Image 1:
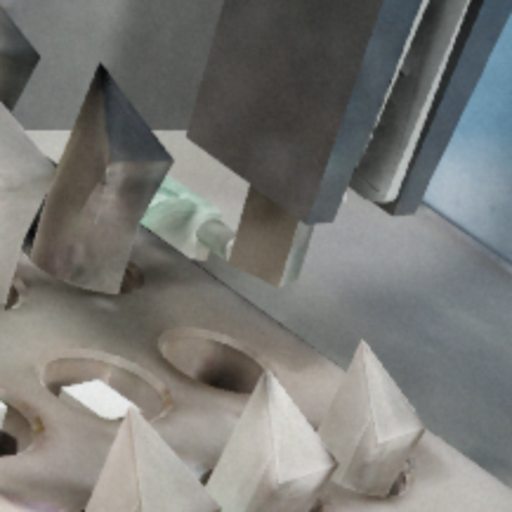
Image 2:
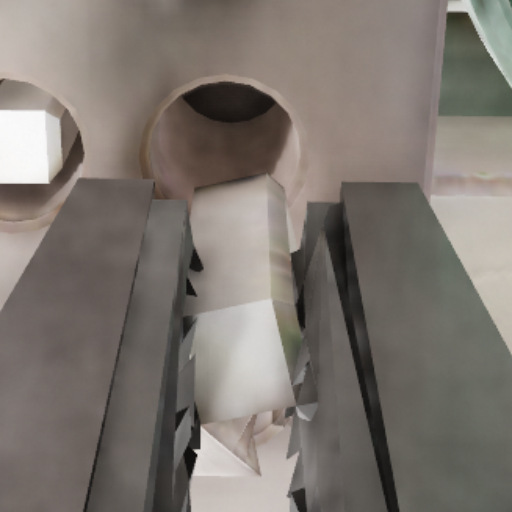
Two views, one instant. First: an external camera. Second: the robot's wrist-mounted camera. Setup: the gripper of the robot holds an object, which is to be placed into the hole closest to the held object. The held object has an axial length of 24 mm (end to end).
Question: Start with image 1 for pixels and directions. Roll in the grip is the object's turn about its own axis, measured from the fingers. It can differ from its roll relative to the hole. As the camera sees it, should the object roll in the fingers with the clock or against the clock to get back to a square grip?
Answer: with the clock

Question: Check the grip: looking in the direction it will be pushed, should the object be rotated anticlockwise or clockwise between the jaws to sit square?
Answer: It should be rotated clockwise between the jaws.

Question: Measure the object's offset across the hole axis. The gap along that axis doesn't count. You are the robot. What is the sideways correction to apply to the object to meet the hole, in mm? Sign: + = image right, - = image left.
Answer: -1 mm

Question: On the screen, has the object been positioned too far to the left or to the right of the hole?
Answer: It has been positioned too far to the right.

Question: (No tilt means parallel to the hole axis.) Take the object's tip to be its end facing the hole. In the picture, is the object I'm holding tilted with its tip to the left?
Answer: No

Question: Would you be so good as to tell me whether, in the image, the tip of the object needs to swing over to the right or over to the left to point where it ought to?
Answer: It needs to swing 3.4° over to the left.

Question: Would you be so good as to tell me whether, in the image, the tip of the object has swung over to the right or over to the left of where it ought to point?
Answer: It has swung 3.4° over to the right.

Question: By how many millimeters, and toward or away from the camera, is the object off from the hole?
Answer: 1 mm away from the camera.

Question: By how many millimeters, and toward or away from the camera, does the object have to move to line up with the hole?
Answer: 1 mm toward the camera.

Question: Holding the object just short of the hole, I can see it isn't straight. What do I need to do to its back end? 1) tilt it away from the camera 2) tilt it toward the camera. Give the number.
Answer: 2

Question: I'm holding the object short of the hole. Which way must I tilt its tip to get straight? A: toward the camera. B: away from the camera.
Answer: B

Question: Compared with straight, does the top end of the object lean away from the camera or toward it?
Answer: away
